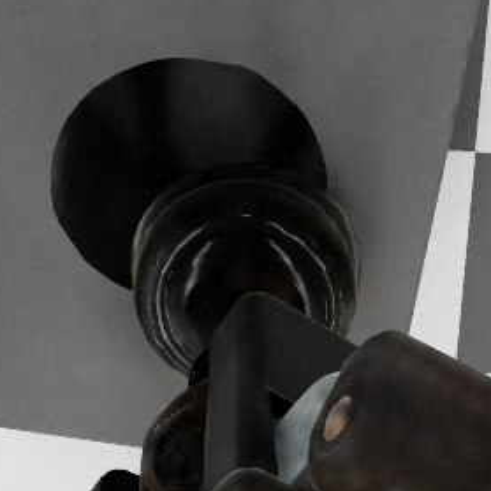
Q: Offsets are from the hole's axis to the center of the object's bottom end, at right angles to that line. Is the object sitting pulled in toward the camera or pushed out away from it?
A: Pushed out away from the camera, 8.3 mm.

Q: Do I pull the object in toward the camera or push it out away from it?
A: Pull it in toward the camera, 8.3 mm.

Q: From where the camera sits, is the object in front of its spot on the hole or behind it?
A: behind

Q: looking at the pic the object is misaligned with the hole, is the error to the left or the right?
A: to the right
